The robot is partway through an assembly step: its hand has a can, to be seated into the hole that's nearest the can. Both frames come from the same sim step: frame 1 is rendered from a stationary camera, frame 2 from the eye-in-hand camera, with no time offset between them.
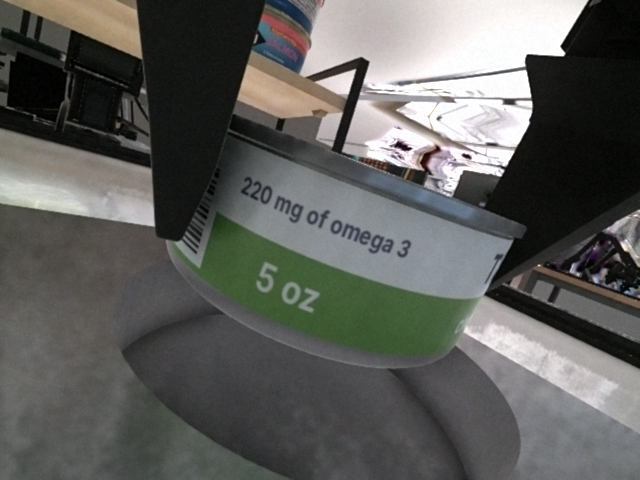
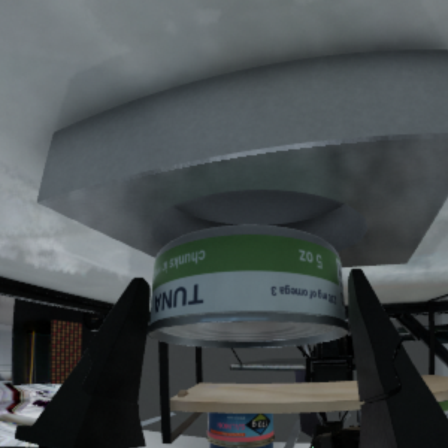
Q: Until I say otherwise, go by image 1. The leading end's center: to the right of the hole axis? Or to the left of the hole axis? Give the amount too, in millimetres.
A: Left, 6 mm
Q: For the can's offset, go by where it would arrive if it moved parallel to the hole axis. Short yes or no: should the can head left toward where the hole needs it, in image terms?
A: No
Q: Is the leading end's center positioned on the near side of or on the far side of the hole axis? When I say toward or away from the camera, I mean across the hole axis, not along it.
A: Far side
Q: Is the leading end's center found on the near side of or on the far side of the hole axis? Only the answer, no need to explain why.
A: Far side
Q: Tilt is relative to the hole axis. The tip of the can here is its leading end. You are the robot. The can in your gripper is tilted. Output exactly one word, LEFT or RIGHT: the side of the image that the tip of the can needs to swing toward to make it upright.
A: RIGHT
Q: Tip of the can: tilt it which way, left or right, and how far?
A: 2° to the right
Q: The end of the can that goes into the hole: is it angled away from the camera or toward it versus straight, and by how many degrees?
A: Away from the camera, 5°
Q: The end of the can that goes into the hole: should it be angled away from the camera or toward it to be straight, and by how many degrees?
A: Toward the camera, 5°
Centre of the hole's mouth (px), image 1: [322, 323]
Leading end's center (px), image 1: [313, 276]
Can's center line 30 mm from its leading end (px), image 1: [351, 180]
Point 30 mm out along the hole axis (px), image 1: [365, 202]
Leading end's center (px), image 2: [247, 261]
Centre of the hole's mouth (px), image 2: [258, 237]
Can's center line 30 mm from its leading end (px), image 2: [248, 327]
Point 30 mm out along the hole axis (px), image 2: [259, 312]
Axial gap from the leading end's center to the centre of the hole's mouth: 5 mm
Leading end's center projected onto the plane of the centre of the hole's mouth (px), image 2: [247, 251]
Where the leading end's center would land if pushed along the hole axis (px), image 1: [308, 290]
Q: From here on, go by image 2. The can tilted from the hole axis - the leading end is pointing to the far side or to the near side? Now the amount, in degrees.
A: Far side, 6°
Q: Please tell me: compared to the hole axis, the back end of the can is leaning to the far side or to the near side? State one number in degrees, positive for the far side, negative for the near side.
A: -6
